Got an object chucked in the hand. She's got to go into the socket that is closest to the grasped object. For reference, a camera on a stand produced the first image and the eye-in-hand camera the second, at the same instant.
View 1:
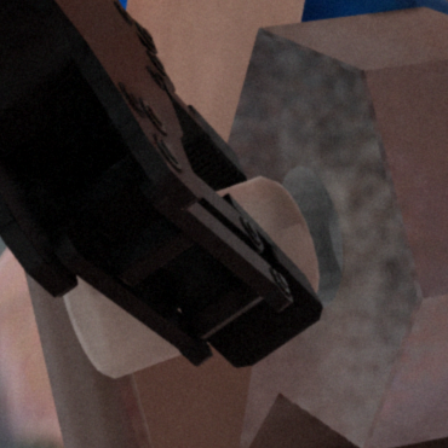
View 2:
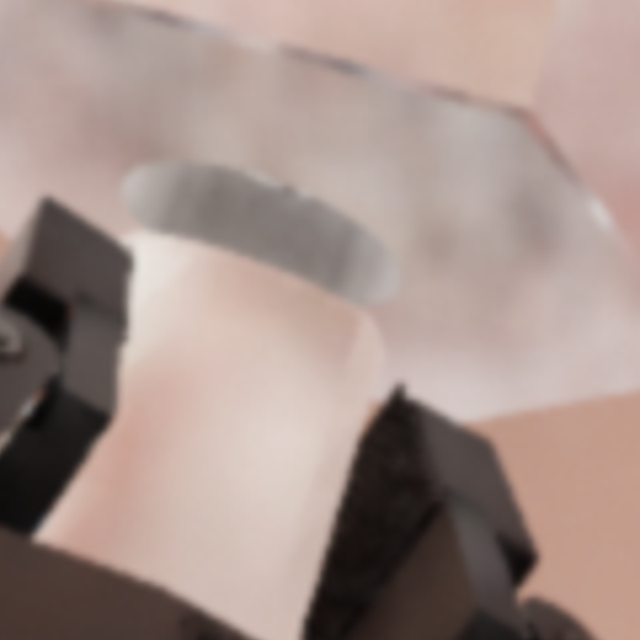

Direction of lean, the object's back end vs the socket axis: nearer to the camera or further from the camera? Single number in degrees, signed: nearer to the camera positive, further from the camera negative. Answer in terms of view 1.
-5
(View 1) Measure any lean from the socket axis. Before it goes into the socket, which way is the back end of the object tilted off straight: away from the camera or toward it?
The back end is tilted 5° away from the camera.
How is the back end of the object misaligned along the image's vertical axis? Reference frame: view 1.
Tilted down
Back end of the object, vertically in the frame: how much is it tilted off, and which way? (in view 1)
10°, down
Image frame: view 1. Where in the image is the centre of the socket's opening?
(308, 237)
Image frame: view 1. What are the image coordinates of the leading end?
(289, 240)
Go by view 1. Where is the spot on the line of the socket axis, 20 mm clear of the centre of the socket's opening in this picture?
(203, 254)
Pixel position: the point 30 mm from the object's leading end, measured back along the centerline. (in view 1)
(130, 296)
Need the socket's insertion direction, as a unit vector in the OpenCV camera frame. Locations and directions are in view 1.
[0.92, -0.15, 0.36]
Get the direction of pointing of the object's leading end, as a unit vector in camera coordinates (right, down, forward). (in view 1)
[0.91, -0.32, 0.27]
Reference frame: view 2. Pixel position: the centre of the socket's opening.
(258, 237)
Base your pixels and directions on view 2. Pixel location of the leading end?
(249, 281)
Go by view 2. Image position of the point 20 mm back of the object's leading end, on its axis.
(167, 526)
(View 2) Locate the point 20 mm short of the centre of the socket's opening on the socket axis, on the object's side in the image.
(180, 467)
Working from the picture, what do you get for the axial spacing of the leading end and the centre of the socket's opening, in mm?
4.1 mm
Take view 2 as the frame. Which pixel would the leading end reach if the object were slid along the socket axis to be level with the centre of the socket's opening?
(264, 238)
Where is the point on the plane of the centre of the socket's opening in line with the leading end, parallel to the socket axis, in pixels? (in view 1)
(310, 236)
